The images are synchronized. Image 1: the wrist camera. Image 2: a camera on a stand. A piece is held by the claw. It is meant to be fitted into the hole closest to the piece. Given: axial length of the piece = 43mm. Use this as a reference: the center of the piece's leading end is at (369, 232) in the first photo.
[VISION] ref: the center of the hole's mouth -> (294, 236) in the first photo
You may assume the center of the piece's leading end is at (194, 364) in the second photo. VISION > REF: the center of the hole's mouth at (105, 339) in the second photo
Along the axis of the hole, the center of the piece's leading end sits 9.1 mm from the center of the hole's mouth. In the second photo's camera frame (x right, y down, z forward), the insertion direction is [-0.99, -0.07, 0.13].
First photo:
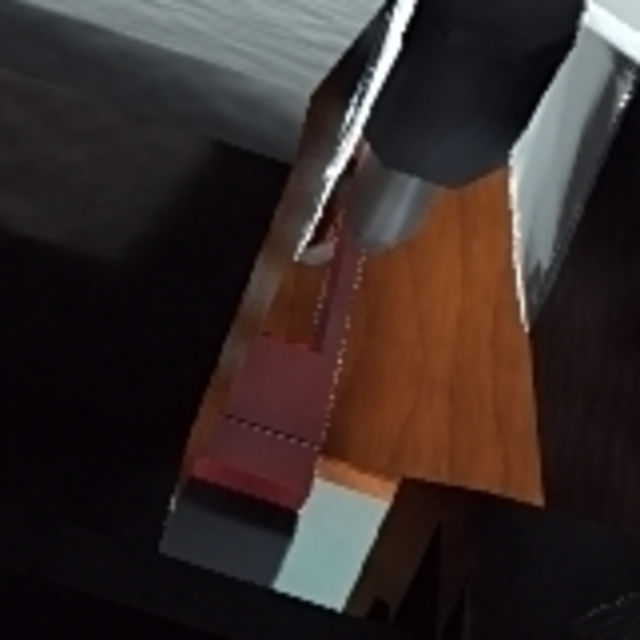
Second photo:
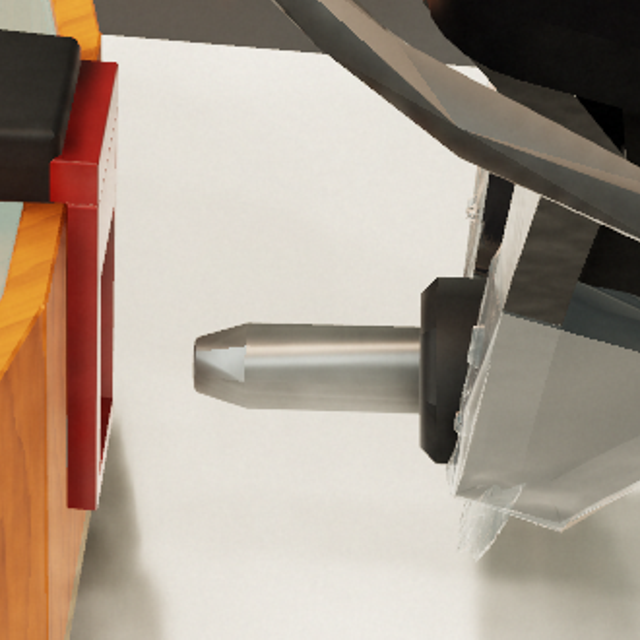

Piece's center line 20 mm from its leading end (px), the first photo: (425, 122)
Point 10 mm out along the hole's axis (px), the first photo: (319, 180)
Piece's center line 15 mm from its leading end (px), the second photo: (355, 369)
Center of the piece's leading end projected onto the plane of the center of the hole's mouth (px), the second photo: (98, 356)
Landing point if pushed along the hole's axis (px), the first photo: (345, 282)
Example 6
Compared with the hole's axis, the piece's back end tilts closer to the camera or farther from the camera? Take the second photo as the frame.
Closer
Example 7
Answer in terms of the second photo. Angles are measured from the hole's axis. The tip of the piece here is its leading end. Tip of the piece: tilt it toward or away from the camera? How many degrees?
Toward, 2.6°
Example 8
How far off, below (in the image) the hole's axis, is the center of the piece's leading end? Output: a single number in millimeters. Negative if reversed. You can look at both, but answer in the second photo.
1.7
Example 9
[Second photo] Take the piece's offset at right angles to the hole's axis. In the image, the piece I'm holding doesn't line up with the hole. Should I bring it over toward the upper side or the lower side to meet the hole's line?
upper
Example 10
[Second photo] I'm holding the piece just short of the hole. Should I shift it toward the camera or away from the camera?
I should shift it away from the camera.
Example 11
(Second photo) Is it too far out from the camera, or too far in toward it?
Too far in toward the camera, 7.3 mm.
